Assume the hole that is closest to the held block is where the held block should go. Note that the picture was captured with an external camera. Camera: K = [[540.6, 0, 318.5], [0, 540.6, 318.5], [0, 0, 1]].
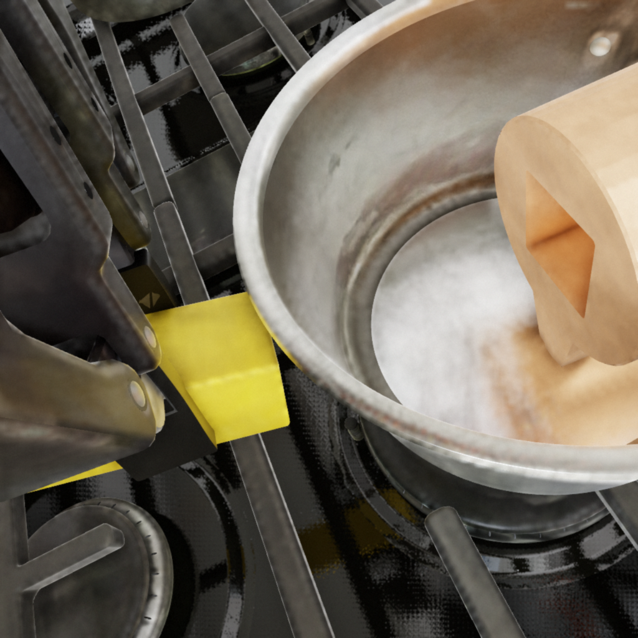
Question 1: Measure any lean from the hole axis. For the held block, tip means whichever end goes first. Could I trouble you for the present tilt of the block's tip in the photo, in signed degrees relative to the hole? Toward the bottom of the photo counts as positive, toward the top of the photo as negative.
+10°

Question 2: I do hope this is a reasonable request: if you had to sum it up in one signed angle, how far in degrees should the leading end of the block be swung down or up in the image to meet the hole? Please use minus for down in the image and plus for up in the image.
+10°

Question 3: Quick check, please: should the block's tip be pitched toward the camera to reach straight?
Yes

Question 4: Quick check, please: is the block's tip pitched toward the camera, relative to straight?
No

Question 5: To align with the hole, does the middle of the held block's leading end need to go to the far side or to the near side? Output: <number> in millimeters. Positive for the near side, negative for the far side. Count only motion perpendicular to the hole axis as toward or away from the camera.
0.1

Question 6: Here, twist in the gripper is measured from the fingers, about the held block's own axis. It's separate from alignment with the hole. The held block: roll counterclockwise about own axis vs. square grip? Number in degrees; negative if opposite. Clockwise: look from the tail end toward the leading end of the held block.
-2

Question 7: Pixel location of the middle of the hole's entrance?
[555, 245]

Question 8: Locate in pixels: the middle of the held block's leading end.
[275, 357]

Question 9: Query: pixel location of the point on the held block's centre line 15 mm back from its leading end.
[219, 370]

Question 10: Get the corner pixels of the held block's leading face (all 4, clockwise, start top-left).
[258, 287], [279, 365], [291, 426], [271, 351]

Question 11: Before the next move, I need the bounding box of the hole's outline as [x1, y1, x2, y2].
[525, 168, 595, 320]

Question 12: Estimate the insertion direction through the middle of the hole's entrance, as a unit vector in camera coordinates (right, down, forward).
[0.92, -0.39, -0.06]

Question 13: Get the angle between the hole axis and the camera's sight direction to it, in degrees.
69

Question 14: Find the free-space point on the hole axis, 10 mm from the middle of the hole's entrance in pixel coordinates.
[519, 260]

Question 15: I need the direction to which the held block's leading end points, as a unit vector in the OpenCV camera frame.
[0.97, -0.23, 0.12]

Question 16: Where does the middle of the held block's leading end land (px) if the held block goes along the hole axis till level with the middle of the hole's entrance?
[552, 238]

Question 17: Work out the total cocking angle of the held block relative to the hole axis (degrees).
15
